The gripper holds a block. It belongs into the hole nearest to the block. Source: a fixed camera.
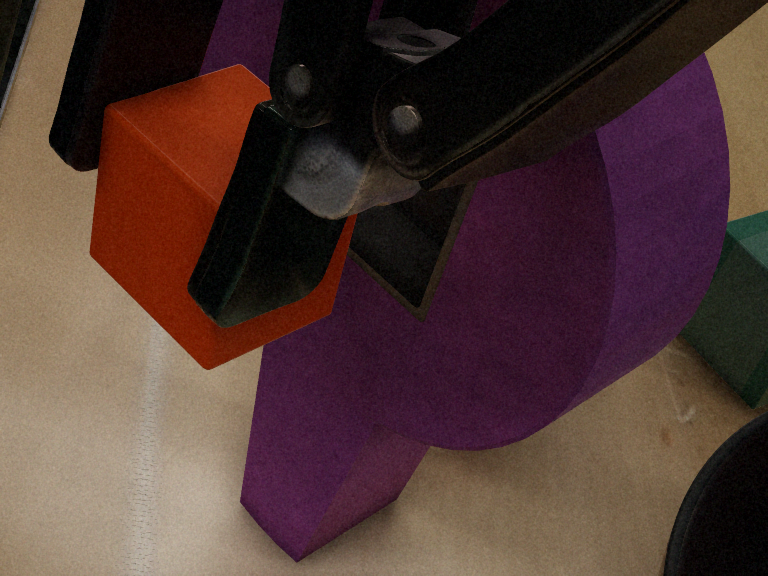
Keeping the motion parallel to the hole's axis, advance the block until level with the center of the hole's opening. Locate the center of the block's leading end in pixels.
(393, 145)

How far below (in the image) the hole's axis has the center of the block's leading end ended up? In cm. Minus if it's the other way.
-0.6

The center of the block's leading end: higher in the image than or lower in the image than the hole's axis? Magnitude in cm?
0.6 cm higher

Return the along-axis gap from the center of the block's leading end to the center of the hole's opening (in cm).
2.5

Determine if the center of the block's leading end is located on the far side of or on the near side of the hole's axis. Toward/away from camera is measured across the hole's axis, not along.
Near side

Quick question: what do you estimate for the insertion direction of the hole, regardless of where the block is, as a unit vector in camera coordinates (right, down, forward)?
[0.70, -0.35, 0.63]

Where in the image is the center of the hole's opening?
(378, 187)

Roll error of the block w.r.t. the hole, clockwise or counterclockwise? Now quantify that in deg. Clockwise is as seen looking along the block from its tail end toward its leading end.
3° counterclockwise

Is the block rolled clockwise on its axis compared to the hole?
No

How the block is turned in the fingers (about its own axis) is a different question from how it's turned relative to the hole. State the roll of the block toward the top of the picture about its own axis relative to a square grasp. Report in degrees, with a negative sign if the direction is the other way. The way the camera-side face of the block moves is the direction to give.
3

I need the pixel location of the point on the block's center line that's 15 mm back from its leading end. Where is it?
(218, 216)

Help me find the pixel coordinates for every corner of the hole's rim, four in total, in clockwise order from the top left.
(336, 61), (469, 173), (418, 310), (298, 200)

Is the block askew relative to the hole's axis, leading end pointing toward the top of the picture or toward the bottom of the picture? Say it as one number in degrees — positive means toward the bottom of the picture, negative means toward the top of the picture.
1

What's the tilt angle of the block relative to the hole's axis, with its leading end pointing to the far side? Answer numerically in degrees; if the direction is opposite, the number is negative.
-1

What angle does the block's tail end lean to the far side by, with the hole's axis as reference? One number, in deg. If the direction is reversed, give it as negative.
1

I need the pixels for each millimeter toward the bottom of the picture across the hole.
5.5

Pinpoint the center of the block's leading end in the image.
(288, 189)
